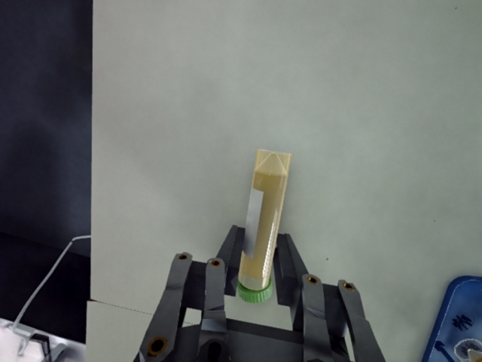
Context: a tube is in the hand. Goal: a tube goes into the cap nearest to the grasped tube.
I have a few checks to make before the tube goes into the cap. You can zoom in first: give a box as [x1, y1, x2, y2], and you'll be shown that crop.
[140, 152, 350, 362]
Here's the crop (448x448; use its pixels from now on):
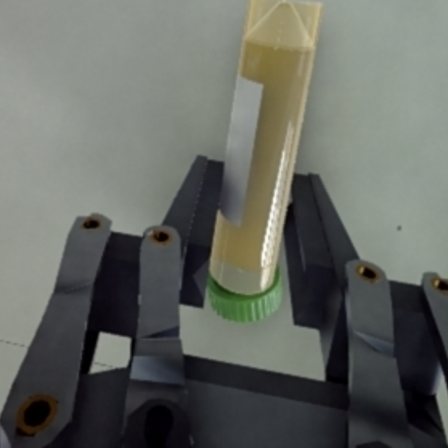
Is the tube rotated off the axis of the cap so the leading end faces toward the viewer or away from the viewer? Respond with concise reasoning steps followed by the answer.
If it were straight, the tube would be seen about 53° from end-on
It's seen about 52° from end-on
Its tail end leans 53 - 52 = 1° toward the viewer, so its leading end points away from the viewer
So: away
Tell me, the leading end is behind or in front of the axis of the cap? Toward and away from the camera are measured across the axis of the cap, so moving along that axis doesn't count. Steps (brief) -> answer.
Leading end at [241, 270], cap at [242, 273]
Gap along the axis ≈ 10.2 mm
Pushed straight in, it lands at [243, 291]
Its miss has a component of 18.6 px toward the viewer
Scale that way ≈ 1.6 px/mm
Offset = 18.6 / 1.6 = 11.6 mm
So: in front
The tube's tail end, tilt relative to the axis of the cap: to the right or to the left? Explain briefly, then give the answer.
Leading end at [241, 270]
50 mm back along its center line: [259, 162]
If it were straight, that would be at [229, 160]
The difference has a component of 29.2 px to the right
At about 2.49 px/mm, that's 29.2 / 2.49 = 11.7 mm
Its tail end leans asin(11.7 / 50) = 14° that way, so its leading end points to the left
So: right
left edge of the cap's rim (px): [211, 276]
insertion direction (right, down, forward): [0.11, 0.98, 0.18]
